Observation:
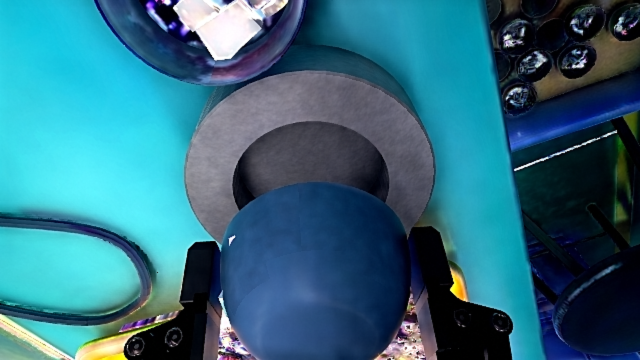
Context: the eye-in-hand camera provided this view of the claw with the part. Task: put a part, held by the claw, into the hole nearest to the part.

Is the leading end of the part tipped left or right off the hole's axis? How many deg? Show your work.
Leading end at (315, 256)
30 mm back along its center line: (318, 335)
If it were straight, that would be at (319, 336)
The difference has a component of 0.4 px left
At about 3.62 px/mm, that's 0.4 / 3.62 = 0.1 mm
Its back end leans asin(0.1 / 30) = 0° that way
So: 0°
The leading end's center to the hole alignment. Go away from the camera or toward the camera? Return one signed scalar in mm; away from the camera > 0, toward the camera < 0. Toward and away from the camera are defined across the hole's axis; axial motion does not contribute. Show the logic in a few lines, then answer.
Leading end at (315, 256), hole at (311, 190)
Gap along the axis ≈ 37.5 mm
Pushed straight in, it lands at (311, 188)
Its miss has a component of 2.4 px toward the camera
Scale that way ≈ 1.94 px/mm
Offset = 2.4 / 1.94 = 1.2 mm
So: +1.2
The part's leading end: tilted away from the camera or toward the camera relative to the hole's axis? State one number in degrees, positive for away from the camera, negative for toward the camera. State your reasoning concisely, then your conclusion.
Leading end at (315, 256)
30 mm back along its center line: (318, 335)
If it were straight, that would be at (319, 336)
The difference has a component of 1.2 px toward the camera
At about 2.1 px/mm, that's 1.2 / 2.1 = 0.6 mm
Its back end leans asin(0.6 / 30) = 1° that way, so its leading end points away from the camera
So: +1
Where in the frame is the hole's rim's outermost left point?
(233, 194)
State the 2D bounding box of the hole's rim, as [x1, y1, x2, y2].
[232, 121, 389, 245]
